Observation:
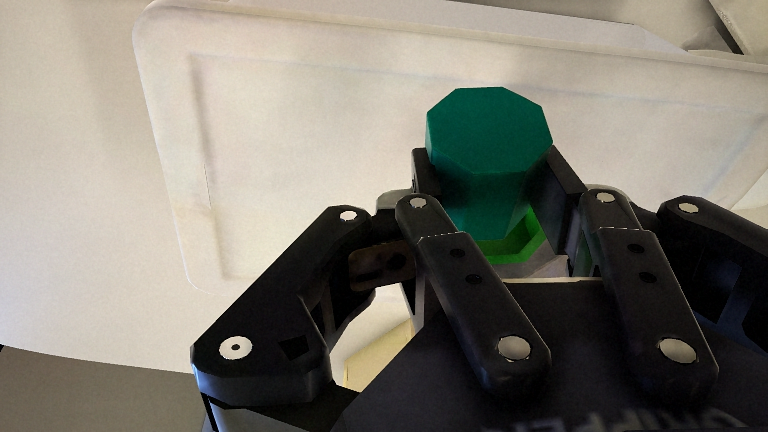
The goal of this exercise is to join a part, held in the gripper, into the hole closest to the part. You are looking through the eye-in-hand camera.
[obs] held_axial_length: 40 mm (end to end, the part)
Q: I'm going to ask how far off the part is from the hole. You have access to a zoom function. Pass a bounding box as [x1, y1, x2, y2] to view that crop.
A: [340, 80, 600, 340]
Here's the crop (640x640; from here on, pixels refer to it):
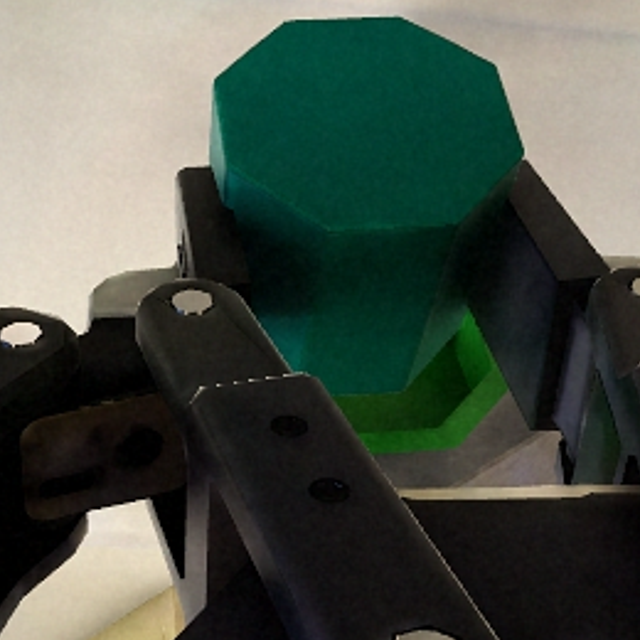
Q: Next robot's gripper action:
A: Tilt the part's tail end 4 deg left and 11 deg farther from the camera, pivoting on its leading end. Move the part 0.56 cm right and 0.32 cm farther from the camera. Then guide it straight in.
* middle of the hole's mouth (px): (358, 341)
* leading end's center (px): (327, 294)
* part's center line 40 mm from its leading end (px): (366, 110)
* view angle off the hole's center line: 46 deg
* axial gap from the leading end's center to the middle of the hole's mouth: 1.25 cm
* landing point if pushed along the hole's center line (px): (322, 351)
